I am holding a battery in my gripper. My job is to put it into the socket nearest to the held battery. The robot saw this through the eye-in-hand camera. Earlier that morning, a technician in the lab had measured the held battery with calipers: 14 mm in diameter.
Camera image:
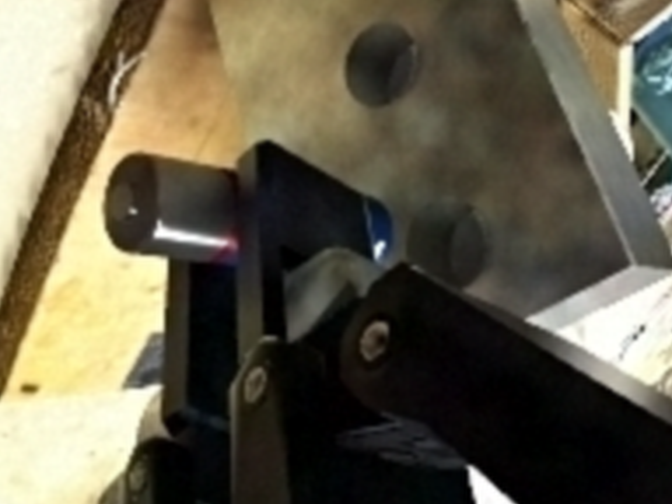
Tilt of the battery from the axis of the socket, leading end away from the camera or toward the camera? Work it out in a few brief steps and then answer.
Leading end at [363, 235]
50 mm back along its center line: [122, 200]
If it were straight, that would be at [137, 204]
The difference has a component of 15.9 px away from the camera
At about 4.65 px/mm, that's 15.9 / 4.65 = 3.4 mm
Its rear end leans asin(3.4 / 50) = 4° that way, so its leading end points toward the camera
=> toward
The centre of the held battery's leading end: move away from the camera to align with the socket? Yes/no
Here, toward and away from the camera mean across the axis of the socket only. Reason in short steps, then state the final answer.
Leading end at [363, 235], socket at [446, 245]
Gap along the axis ≈ 19.0 mm
Pushed straight in, it lands at [423, 242]
Its miss has a component of 22.7 px away from the camera
Scale that way ≈ 4.51 px/mm
Offset = 22.7 / 4.51 = 5.0 mm
=> no
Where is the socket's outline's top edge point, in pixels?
[451, 197]
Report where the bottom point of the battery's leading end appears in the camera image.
[358, 275]
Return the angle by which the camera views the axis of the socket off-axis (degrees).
32
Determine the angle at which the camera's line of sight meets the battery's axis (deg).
41
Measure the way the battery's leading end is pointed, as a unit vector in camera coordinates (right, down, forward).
[0.61, 0.20, 0.76]
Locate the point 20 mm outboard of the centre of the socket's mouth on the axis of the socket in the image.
[384, 238]
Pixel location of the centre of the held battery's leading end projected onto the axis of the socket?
[387, 238]
